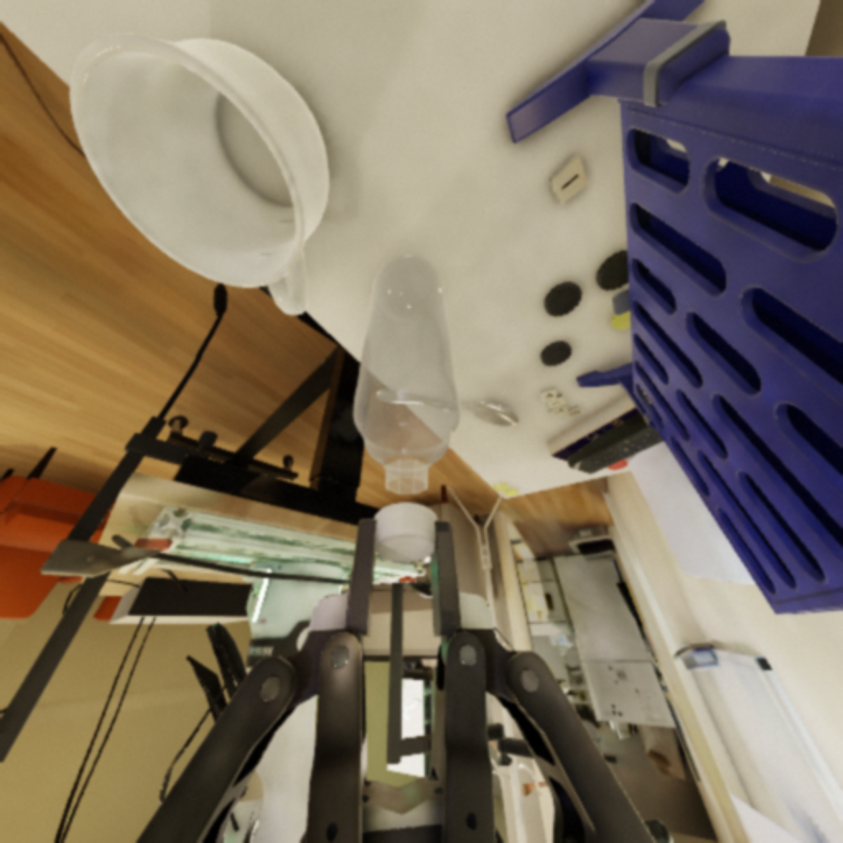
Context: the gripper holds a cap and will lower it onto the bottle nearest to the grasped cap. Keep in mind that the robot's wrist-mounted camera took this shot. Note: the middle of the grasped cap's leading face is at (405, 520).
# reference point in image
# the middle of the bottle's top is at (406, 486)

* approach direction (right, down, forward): [-0.02, -0.80, 0.60]
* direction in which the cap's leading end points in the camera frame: [-0.03, -0.64, 0.76]
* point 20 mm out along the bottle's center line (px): (405, 526)
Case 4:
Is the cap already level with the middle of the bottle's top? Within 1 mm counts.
no
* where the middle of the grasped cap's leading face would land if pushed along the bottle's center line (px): (406, 482)
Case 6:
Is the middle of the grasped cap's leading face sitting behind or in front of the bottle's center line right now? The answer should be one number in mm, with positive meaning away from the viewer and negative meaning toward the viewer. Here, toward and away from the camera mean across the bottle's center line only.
-4.4
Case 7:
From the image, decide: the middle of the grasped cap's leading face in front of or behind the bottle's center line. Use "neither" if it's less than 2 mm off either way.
in front
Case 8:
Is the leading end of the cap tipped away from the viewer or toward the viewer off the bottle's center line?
away
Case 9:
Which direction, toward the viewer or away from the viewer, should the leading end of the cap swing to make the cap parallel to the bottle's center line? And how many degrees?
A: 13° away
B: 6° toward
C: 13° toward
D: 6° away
C
